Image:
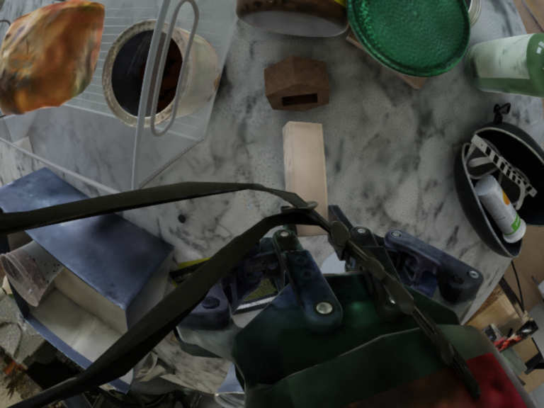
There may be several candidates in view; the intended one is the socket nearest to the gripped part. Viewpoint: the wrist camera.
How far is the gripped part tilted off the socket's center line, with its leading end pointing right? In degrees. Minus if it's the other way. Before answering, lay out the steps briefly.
Leading end at (301, 125)
50 mm back along its center line: (306, 197)
If it were straight, that would be at (308, 197)
The difference has a component of 1.6 px left
At about 1.49 px/mm, that's 1.6 / 1.49 = 1.1 mm
Its rear end leans asin(1.1 / 50) = 1° that way, so its leading end points right
Answer: 1

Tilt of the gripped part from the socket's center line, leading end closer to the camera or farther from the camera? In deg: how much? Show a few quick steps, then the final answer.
If it were straight, the gripped part would be seen about 72° from end-on
It's seen about 71° from end-on
Its rear end leans 72 - 71 = 1° closer to the camera, so its leading end points farther from the camera
Answer: Farther, 1°

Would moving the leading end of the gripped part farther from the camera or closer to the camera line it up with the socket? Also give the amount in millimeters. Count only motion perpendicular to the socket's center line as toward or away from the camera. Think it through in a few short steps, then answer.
Leading end at (301, 125), socket at (299, 99)
Gap along the axis ≈ 21.3 mm
Pushed straight in, it lands at (299, 98)
Its miss has a component of 1.7 px closer to the camera
Scale that way ≈ 0.55 px/mm
Offset = 1.7 / 0.55 = 3.1 mm
Answer: Farther, 3.1 mm

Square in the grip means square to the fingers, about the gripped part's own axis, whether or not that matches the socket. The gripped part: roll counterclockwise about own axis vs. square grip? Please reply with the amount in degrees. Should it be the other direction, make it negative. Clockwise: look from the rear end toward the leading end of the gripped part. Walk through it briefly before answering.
Across its leading end, its midline runs from (285, 124) to (317, 126)
Square in the fingers, that would run from (284, 125) to (319, 125)
So it's rolled about 13° clockwise
Answer: -13

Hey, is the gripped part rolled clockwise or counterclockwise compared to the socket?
Clockwise

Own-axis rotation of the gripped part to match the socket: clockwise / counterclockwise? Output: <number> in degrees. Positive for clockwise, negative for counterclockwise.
-26

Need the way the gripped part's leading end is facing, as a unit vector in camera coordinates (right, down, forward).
[-0.04, -1.00, 0.04]

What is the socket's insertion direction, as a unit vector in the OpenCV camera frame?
[-0.07, -1.00, 0.02]

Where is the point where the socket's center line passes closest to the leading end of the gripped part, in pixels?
(302, 127)
